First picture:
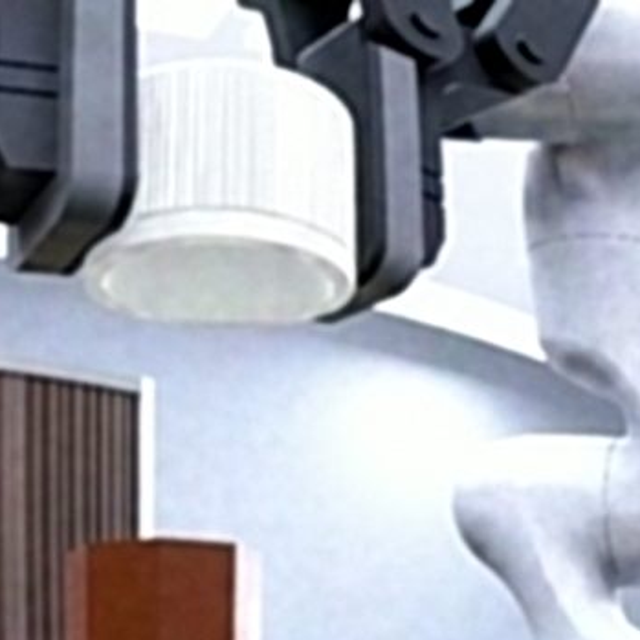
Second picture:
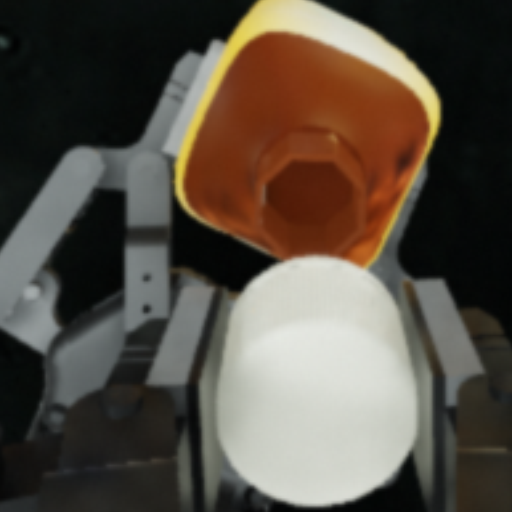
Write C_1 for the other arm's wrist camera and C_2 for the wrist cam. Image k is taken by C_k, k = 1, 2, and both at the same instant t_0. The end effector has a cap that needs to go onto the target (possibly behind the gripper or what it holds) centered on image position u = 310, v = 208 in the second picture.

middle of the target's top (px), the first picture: [162, 552]
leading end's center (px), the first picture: [218, 286]
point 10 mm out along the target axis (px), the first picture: [162, 476]
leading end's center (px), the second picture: [315, 339]
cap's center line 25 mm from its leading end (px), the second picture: [317, 416]
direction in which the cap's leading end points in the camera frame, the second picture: [-0.04, -0.20, 0.98]
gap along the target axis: 31.6 mm
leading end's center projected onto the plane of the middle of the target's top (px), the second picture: [312, 276]
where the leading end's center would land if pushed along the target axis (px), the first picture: [218, 536]
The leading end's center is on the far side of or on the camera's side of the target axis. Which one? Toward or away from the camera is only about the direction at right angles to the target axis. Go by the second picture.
far side
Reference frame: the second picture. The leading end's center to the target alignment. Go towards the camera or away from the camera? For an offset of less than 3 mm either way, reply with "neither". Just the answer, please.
towards
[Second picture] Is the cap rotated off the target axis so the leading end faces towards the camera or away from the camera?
towards
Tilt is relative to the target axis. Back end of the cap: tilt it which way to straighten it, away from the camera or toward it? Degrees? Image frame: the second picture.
Toward the camera, 2°
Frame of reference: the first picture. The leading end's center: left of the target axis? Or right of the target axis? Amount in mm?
right, 6.3 mm
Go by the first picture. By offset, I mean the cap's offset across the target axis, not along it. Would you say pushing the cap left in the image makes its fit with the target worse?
No
